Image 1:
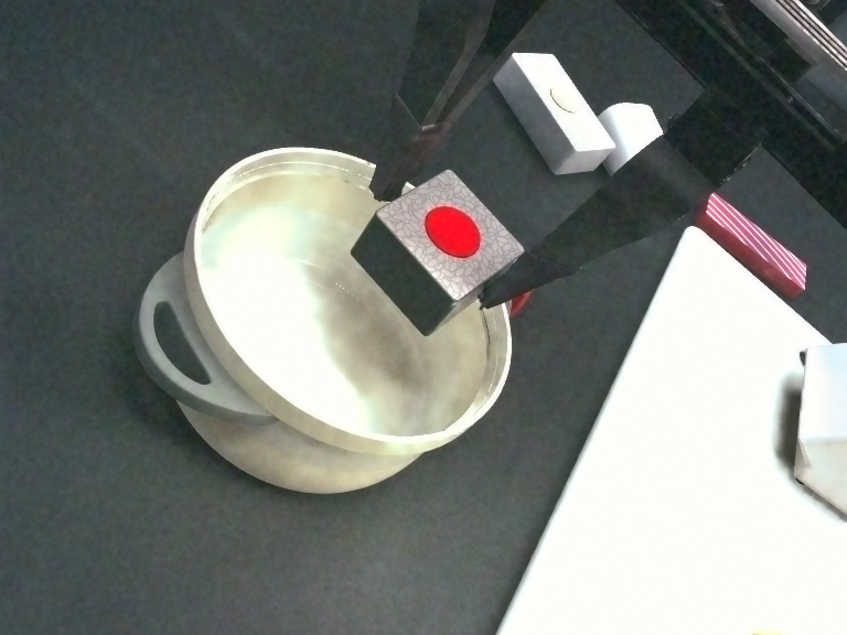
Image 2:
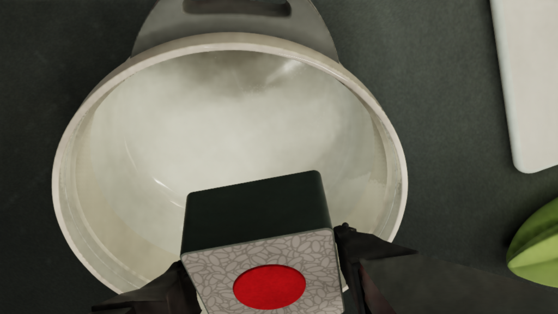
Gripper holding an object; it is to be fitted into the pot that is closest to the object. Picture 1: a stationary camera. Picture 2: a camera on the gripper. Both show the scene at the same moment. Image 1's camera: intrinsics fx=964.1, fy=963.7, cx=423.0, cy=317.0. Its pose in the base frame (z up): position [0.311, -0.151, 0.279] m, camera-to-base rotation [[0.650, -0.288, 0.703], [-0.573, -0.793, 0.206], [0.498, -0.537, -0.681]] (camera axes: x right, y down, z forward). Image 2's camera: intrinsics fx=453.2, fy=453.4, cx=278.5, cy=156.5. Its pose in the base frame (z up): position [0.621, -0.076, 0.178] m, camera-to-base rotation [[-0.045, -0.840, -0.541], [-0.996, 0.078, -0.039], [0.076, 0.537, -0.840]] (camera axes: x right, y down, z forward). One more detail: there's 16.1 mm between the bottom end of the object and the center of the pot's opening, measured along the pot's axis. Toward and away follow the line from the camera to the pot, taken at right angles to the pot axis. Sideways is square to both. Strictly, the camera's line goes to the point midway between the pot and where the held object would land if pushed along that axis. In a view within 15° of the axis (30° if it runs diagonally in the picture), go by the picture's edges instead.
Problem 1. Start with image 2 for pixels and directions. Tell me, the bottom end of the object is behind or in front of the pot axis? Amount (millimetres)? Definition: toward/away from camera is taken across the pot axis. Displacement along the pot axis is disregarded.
in front, 9 mm
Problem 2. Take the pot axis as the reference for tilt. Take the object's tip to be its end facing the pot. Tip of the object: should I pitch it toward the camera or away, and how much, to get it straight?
Away, 7°
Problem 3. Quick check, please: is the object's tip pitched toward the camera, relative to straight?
Yes
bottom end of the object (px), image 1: (422,270)
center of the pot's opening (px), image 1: (365,283)
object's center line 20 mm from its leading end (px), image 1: (449,235)
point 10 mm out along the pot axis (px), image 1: (379,265)
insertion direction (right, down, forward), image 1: [-0.50, 0.54, 0.68]
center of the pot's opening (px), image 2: (236,212)
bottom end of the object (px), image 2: (264,223)
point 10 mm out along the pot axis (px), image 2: (235,233)
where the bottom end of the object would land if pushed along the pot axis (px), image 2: (262,190)
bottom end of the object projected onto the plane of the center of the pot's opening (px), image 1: (398,298)
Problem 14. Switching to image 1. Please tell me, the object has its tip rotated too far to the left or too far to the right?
Too far to the right.
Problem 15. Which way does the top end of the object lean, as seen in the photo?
Left
